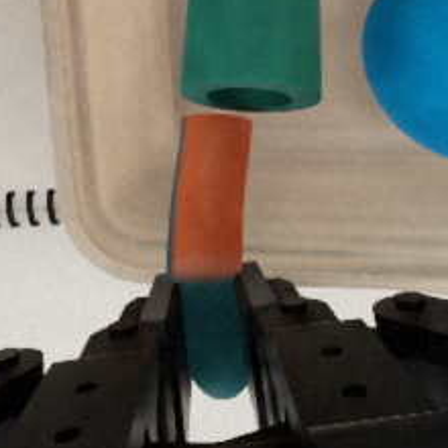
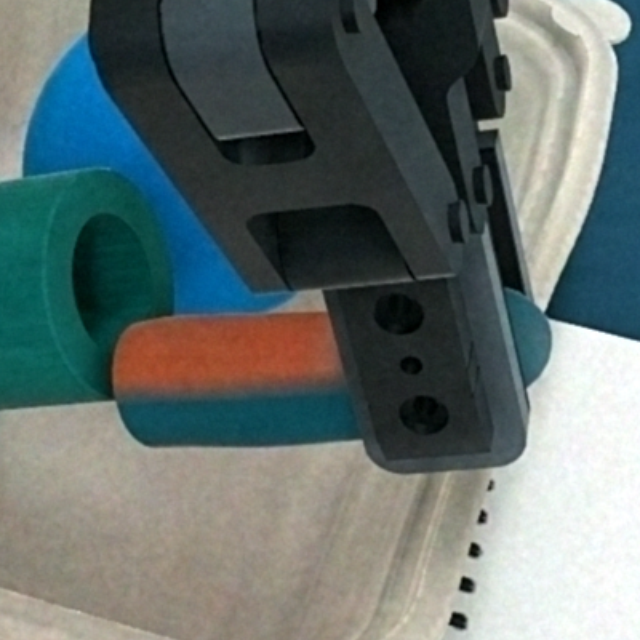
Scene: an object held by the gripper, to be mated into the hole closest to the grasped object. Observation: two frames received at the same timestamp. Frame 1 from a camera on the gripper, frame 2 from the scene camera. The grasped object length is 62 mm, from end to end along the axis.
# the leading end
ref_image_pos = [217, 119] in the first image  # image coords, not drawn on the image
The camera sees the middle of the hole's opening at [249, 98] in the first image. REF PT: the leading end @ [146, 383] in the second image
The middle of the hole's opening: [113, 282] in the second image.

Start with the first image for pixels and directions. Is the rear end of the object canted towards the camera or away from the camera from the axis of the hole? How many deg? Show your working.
If it were straight, the object would be seen about 80° from end-on
It's seen about 81° from end-on
Its rear end leans 81 - 80 = 1° away from the camera, so its leading end points towards the camera
So: away, 1 degree

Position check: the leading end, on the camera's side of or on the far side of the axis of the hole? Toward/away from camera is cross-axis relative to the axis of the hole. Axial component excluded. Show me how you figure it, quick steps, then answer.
The first image: leading end at [217, 119], hole at [249, 98]
The second image: leading end at [146, 383], hole at [113, 282]
Let g be the gap along the axis, d the offset away from the first image's camera, and s the offset to the right in the first image
s ≈ -7.9 mm
In the first image it looks 6.0 mm out along the axis: 0.98 g + 0.22 d + 0.01 s = 6.0
In the second image it looks 15.1 mm across the axis (down is positive): 0.82 d - 0.57 s = 15.1
Solving: g = 3.3 mm, d = 12.9 mm
So: far side
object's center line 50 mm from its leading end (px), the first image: [207, 336]
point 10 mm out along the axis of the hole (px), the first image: [247, 140]
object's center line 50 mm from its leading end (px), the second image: [461, 358]
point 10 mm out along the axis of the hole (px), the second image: [170, 276]
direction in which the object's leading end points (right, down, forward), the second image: [-0.89, 0.12, 0.45]
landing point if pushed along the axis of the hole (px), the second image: [127, 384]
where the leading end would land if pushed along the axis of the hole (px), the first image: [217, 107]
